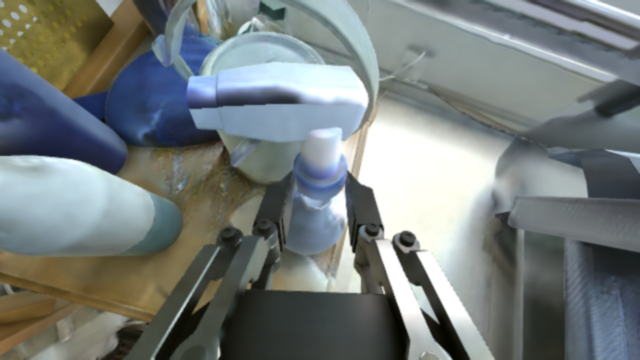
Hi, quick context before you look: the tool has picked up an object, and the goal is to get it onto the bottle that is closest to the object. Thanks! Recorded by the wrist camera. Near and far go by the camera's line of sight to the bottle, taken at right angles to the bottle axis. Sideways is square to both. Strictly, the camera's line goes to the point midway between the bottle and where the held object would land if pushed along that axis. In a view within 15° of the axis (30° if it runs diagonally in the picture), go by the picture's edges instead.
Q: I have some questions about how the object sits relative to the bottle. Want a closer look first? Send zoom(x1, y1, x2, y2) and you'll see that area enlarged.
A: zoom(210, 20, 440, 250)
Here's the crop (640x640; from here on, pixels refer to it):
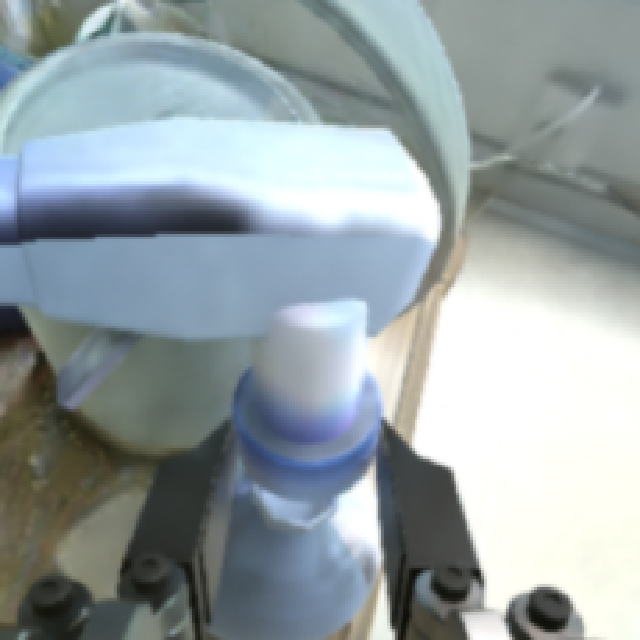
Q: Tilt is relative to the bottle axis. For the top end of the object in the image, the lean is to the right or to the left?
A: left
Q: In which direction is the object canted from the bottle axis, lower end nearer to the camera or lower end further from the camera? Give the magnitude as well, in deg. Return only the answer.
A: 9.0° nearer
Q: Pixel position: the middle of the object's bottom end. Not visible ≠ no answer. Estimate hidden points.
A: [306, 439]
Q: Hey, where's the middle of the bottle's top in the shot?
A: [299, 482]
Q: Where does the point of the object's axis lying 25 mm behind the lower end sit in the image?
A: [308, 374]
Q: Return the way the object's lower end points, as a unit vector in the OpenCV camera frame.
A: [-0.01, 0.52, 0.86]
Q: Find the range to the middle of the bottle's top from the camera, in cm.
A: 17.9 cm
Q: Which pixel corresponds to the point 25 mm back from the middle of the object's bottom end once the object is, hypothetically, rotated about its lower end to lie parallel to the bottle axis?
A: [323, 398]
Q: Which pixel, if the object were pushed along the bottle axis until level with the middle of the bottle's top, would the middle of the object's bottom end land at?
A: [290, 481]
